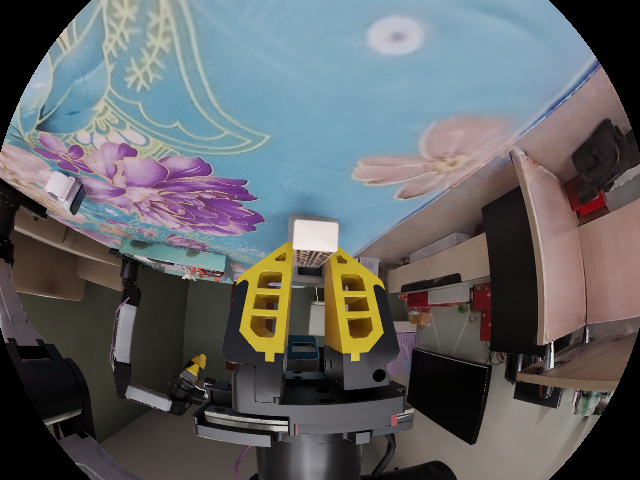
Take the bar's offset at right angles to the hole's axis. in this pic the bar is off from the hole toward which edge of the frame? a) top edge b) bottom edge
a
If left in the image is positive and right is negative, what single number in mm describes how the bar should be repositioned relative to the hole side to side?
-4.4 mm
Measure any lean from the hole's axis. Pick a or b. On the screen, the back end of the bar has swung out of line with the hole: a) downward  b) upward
a
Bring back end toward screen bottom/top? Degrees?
Toward screen top, 5°
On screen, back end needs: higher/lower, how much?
Higher, 5°
